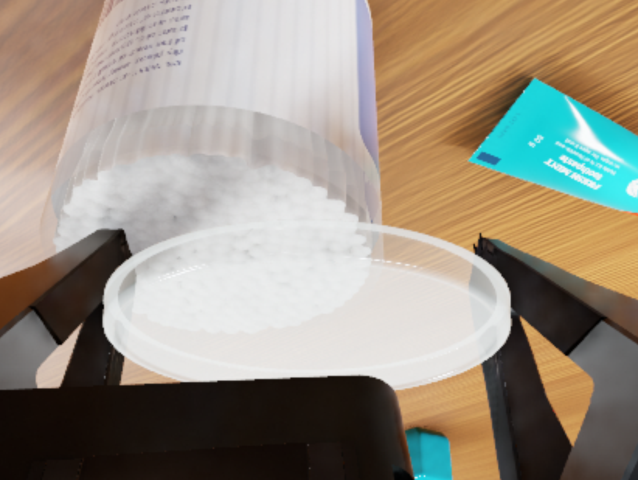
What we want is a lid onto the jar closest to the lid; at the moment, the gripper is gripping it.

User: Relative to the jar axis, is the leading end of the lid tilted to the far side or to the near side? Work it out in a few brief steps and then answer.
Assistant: Leading end at (308, 313)
10 mm back along its center line: (307, 361)
If it were straight, that would be at (307, 358)
The difference has a component of 3.2 px to the far side
At about 2.31 px/mm, that's 3.2 / 2.31 = 1.4 mm
Its rear end leans asin(1.4 / 10) = 8° that way, so its leading end points to the near side
So: Near side
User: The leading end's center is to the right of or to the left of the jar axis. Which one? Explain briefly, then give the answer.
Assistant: Leading end at (308, 313), jar at (215, 260)
Gap along the axis ≈ 16.9 mm
Pushed straight on, it lands at (309, 246)
Its miss has a component of 92.9 px right
Scale that way ≈ 4.54 px/mm
Offset = 92.9 / 4.54 = 20.5 mm
So: Right
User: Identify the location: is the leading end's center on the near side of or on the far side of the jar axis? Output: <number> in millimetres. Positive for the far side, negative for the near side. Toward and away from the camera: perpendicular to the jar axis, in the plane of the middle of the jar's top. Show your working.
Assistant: Leading end at (308, 313), jar at (215, 260)
Gap along the axis ≈ 16.9 mm
Pushed straight on, it lands at (309, 246)
Its miss has a component of 20.7 px to the near side
Scale that way ≈ 2.55 px/mm
Offset = 20.7 / 2.55 = 8.1 mm
So: -8.1
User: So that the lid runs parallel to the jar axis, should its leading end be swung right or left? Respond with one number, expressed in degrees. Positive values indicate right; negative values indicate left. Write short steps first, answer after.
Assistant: Leading end at (308, 313)
10 mm back along its center line: (307, 361)
If it were straight, that would be at (307, 358)
The difference has a component of 1.3 px right
At about 5.05 px/mm, that's 1.3 / 5.05 = 0.3 mm
Its rear end leans asin(0.3 / 10) = 2° that way, so its leading end points left
So: 2
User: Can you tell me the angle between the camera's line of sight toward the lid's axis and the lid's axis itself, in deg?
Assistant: 68 deg
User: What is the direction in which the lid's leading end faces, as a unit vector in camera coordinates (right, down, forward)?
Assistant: [0.00, -0.89, 0.46]
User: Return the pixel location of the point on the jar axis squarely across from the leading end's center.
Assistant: (208, 327)
